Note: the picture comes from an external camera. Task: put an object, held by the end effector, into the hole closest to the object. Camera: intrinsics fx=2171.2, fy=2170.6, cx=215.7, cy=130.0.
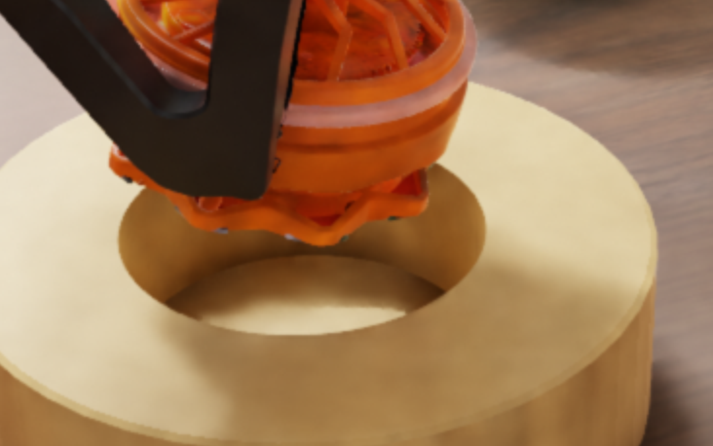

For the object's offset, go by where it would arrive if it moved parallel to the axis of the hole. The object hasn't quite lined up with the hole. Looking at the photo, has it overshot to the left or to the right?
It has overshot to the left.

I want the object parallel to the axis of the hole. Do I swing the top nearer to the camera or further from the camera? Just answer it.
Further

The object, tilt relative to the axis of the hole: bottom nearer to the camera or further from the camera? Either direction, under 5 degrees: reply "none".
none

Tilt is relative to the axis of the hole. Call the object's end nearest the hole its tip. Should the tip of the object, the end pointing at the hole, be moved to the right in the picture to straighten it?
Yes

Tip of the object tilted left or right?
Left

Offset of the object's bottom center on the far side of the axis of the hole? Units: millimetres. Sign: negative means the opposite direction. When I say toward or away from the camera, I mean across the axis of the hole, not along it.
-1

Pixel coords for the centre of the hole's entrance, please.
(301, 227)

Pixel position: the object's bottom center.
(271, 144)

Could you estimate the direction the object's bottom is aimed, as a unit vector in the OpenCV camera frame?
[-0.11, 0.83, 0.54]

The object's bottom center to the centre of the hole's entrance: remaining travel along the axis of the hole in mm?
15 mm

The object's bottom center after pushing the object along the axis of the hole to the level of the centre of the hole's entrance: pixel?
(275, 231)

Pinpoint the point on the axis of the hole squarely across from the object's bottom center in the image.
(297, 141)
